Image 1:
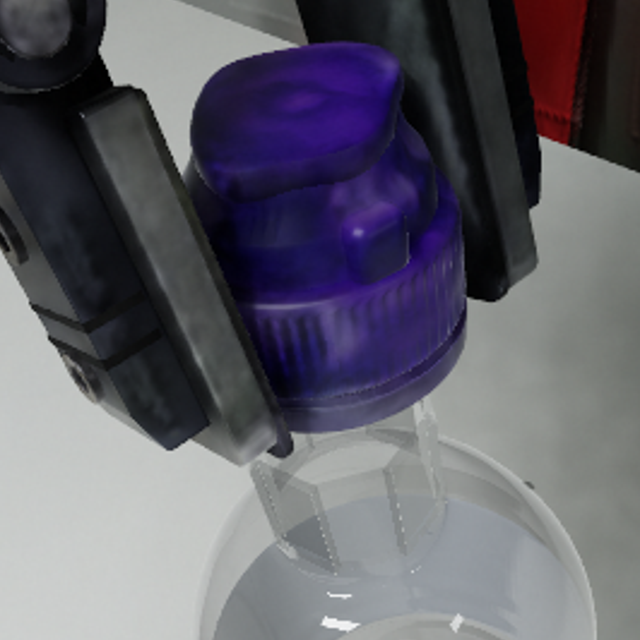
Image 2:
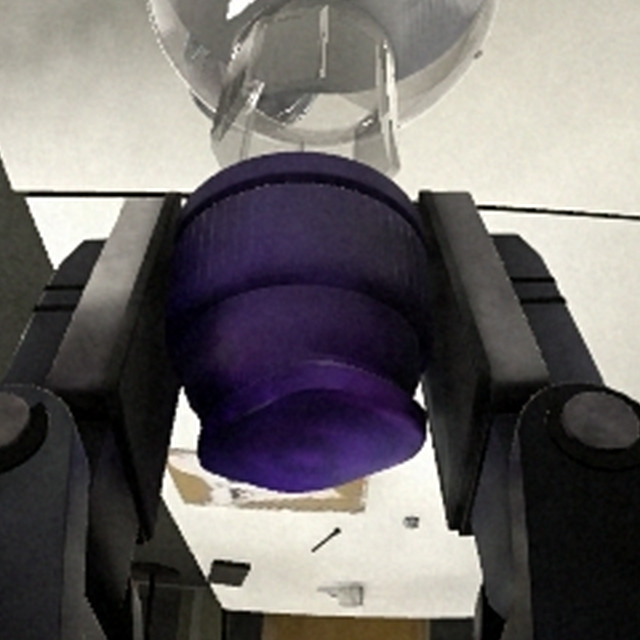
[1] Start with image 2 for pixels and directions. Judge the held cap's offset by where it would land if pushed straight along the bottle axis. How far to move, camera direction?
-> 2.6 mm toward the camera.
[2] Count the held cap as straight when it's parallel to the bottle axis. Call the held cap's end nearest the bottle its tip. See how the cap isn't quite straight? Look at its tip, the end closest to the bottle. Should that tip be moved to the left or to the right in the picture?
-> Right
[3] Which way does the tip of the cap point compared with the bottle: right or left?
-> Left
